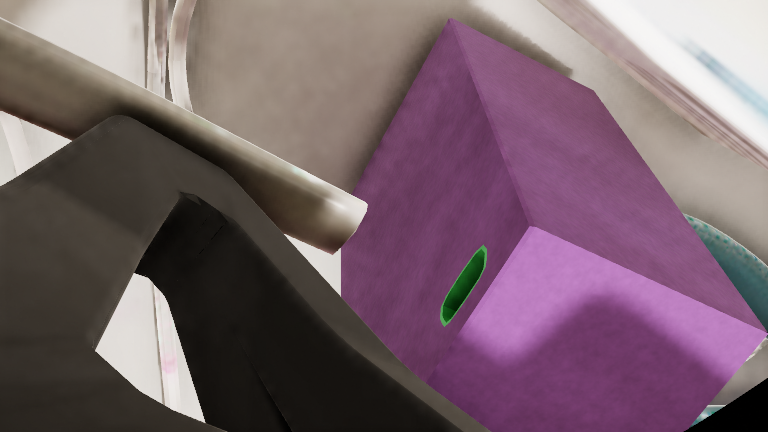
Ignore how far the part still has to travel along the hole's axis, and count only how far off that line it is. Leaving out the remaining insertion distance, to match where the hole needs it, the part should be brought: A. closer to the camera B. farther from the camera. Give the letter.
B
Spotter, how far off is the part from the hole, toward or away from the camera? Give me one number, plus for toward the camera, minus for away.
+0.7 mm
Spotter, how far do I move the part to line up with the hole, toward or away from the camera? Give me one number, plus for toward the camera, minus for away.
-0.7 mm
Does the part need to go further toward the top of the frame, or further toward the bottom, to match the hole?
Further toward the bottom
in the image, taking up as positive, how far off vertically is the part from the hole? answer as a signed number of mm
+0.9 mm
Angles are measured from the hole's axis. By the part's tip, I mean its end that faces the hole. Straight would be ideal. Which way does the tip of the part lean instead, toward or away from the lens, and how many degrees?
Away from the lens, 11°
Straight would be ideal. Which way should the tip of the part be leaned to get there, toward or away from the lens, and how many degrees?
Toward the lens, 11°
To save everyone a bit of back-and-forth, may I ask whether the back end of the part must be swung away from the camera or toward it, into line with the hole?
Away
